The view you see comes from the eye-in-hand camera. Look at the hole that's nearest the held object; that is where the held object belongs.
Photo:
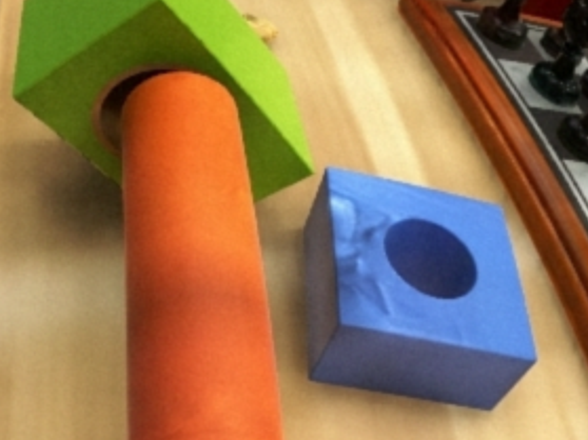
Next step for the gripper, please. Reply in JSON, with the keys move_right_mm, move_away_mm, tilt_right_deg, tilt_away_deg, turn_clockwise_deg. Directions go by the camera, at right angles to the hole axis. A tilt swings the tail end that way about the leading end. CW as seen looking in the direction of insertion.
{"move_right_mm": -5.7, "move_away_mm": 5.2, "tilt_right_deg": 1, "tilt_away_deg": -1, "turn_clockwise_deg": 0}
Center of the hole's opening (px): [161, 118]
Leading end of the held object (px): [179, 116]
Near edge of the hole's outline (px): [155, 69]
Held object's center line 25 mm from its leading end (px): [184, 170]
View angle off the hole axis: 40°
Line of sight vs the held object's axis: 41°
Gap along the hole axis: 5.8 mm
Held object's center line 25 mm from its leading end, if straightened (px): [185, 169]
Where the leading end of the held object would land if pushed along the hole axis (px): [177, 105]
